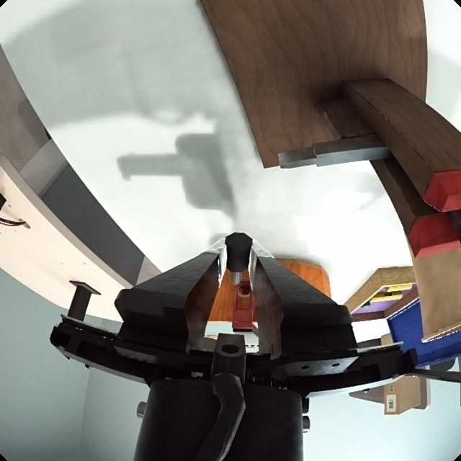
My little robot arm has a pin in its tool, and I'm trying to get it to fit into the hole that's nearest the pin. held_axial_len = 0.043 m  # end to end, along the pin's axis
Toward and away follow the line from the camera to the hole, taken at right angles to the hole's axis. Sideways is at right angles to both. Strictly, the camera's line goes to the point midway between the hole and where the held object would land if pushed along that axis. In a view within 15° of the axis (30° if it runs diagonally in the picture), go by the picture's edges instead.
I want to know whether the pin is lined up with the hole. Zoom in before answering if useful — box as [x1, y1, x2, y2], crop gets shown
[180, 250, 280, 350]
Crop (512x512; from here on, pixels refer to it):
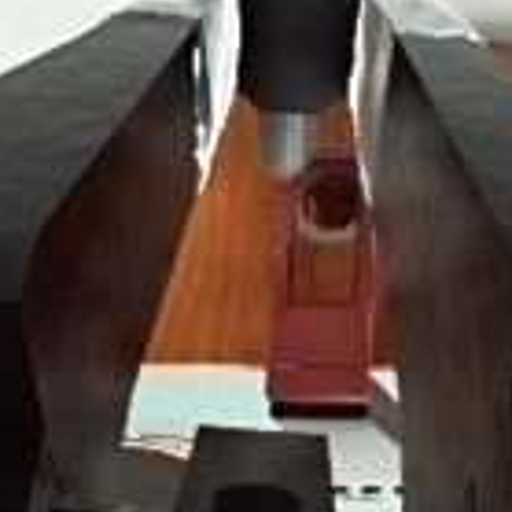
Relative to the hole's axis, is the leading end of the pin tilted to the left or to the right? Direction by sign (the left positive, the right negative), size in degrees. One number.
19.5
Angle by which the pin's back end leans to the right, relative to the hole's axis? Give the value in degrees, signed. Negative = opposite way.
19.5
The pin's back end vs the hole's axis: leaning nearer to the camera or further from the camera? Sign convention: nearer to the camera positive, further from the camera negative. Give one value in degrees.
-3.3
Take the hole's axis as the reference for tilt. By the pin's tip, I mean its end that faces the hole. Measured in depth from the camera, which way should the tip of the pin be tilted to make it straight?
Away from the camera
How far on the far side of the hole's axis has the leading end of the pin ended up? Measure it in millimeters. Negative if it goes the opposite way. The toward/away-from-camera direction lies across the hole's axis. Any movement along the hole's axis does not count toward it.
2.1
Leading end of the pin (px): (283,166)
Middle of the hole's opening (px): (325,232)
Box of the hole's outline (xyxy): [289, 162, 360, 303]
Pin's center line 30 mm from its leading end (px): (295,24)
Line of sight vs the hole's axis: 24.3°
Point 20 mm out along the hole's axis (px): (298,183)
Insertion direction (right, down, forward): [0.25, 0.60, 0.76]
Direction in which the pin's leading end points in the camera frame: [-0.03, 0.76, 0.64]
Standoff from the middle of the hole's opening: 22.9 mm
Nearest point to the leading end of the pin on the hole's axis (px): (293,175)
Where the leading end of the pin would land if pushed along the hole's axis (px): (316,223)
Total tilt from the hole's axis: 19.8°
